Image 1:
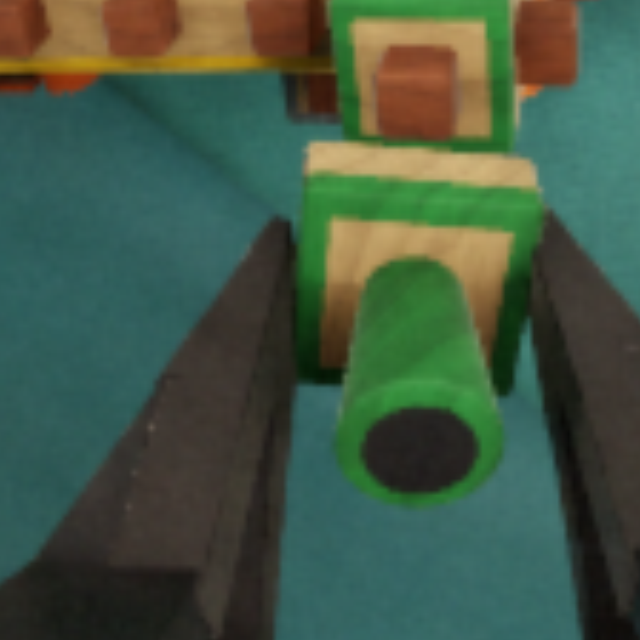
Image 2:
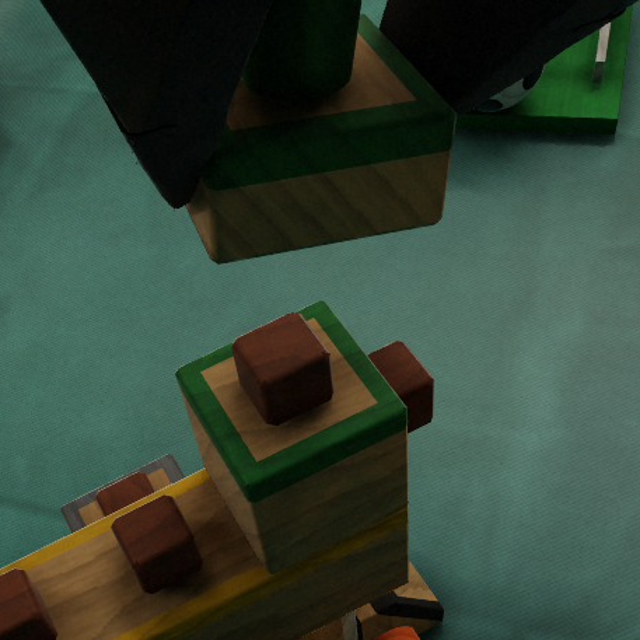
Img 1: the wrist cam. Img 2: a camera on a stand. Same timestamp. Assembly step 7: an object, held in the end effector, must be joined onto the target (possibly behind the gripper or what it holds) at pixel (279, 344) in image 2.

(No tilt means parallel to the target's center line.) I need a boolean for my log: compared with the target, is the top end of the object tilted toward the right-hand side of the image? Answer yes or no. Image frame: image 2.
yes

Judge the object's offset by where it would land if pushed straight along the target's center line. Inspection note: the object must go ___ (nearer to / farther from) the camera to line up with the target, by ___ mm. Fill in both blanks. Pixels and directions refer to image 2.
Farther from, 2 mm

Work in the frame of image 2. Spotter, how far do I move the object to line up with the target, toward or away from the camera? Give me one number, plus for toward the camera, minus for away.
-2 mm

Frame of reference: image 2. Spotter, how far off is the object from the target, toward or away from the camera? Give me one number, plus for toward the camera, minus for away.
+2 mm

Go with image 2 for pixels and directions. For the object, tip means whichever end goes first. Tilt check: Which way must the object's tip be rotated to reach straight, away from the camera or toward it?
The tip must be rotated 10° away from the camera.

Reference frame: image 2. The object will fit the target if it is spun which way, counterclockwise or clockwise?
counterclockwise

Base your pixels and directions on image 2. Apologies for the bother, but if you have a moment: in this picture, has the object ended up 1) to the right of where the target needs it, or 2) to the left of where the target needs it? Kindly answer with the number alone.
1

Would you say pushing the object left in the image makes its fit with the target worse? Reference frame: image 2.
No

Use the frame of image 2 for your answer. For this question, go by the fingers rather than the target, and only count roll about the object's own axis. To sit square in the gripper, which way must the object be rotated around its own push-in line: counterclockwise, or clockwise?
It must be rotated counterclockwise, by 9 degrees.
